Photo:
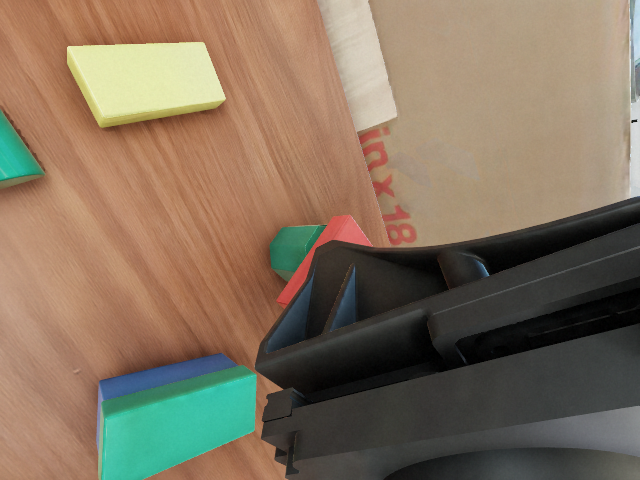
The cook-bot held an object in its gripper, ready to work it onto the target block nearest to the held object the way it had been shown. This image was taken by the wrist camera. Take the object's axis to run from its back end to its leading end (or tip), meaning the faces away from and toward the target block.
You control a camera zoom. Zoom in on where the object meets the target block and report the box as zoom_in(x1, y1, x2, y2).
zoom_in(190, 140, 390, 340)
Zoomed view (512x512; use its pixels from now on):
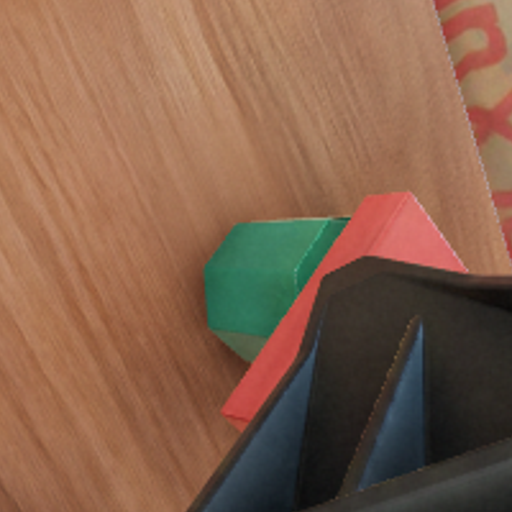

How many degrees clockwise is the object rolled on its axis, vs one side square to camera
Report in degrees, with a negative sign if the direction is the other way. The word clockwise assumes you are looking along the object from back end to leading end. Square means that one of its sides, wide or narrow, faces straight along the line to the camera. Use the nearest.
33

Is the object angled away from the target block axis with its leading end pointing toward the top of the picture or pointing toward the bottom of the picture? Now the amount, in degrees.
1° down

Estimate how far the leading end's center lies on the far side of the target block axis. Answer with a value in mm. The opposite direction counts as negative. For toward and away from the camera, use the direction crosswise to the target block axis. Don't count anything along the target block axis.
-10

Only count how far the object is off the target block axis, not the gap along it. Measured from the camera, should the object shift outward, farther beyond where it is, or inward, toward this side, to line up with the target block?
Outward
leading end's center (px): (334, 335)
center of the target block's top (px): (359, 295)
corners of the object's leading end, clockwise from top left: (365, 194), (427, 274), (301, 487), (216, 412)
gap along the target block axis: 5 mm
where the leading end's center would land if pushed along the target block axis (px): (321, 333)
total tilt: 1°
